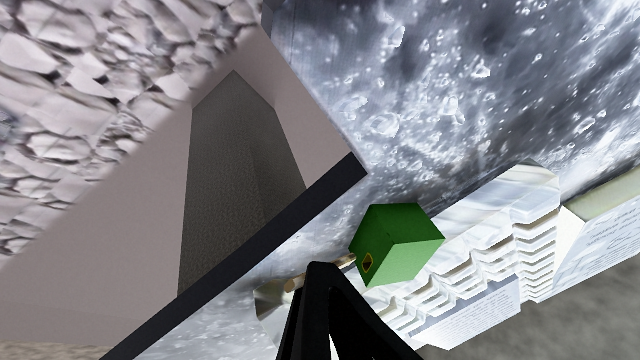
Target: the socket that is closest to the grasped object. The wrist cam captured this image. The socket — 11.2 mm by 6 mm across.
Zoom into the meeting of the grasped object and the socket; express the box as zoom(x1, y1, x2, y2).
zoom(310, 220, 410, 320)
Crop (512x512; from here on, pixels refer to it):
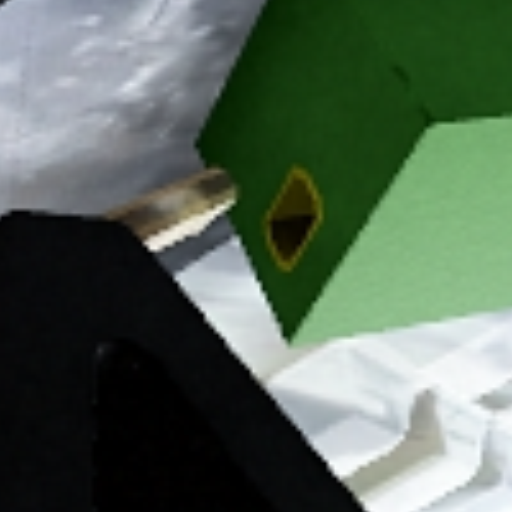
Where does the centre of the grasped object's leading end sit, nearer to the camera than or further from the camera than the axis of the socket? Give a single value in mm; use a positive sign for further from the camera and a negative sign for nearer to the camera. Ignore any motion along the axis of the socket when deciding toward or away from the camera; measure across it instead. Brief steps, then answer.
Leading end at (207, 198), socket at (291, 219)
Gap along the axis ≈ 13.6 mm
Pushed straight in, it lands at (312, 185)
Its miss has a component of 26.4 px nearer to the camera
Scale that way ≈ 4.63 px/mm
Offset = 26.4 / 4.63 = 5.7 mm
So: -5.7
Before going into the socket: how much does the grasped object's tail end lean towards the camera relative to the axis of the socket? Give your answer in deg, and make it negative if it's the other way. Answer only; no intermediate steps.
20
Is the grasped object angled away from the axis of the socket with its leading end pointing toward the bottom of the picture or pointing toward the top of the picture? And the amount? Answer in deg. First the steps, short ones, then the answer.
Leading end at (207, 198)
10 mm back along its center line: (147, 225)
If it were straight, that would be at (125, 209)
The difference has a component of 19.0 px toward the bottom of the picture
At about 9.92 px/mm, that's 19.0 / 9.92 = 1.9 mm
Its tail end leans asin(1.9 / 10) = 11° that way, so its leading end points toward the top of the picture
So: 11° up
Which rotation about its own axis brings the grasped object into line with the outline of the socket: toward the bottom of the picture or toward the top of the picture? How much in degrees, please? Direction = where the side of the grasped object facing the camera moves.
Unclear from this view: somewhere between 16° up and 12° down. A closer look or another angle would help.
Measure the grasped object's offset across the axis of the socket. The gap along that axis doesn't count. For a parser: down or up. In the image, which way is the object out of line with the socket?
up
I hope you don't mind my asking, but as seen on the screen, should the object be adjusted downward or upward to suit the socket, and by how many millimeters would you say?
Downward, 3.4 mm
